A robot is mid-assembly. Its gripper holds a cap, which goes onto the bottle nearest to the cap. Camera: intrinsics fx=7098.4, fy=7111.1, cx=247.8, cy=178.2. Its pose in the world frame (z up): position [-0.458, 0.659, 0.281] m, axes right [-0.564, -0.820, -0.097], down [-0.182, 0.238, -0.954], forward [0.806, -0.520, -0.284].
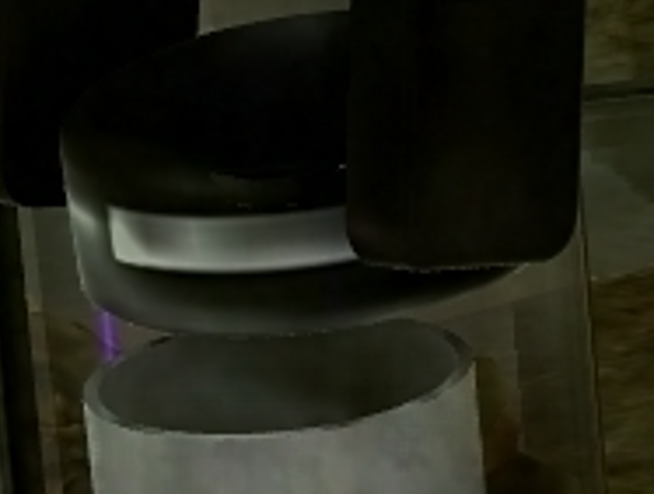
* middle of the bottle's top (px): (278, 374)
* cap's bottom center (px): (324, 249)
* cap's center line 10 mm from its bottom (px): (306, 134)
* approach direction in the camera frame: [0.10, 0.95, 0.28]
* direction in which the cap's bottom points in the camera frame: [0.14, 0.94, 0.32]

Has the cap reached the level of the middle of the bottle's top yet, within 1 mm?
no
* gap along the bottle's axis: 7 mm
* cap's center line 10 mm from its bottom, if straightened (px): (312, 132)
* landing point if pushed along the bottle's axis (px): (331, 329)
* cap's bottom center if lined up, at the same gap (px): (270, 293)

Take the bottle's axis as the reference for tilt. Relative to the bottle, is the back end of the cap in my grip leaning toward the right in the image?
No

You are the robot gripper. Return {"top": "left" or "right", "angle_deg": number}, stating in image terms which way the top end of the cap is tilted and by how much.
{"top": "left", "angle_deg": 3}

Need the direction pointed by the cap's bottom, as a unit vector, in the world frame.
[0.00, -0.06, -1.00]

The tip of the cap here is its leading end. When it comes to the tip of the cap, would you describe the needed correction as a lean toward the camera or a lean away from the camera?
Toward

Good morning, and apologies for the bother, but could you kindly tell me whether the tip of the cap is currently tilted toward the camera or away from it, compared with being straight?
Away

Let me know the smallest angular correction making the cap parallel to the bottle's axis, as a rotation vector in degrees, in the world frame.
[4, 0, 0]

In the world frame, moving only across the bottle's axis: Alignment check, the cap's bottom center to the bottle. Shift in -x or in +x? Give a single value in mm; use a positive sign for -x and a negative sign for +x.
6

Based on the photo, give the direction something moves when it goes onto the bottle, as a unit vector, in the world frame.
[0.00, 0.00, -1.00]

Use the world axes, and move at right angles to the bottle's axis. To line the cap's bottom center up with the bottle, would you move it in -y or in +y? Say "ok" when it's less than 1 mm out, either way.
+y

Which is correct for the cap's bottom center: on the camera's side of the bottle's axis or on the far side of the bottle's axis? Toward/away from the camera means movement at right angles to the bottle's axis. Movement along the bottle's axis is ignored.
far side

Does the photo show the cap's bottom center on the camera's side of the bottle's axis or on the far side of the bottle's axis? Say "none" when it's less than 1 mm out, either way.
far side
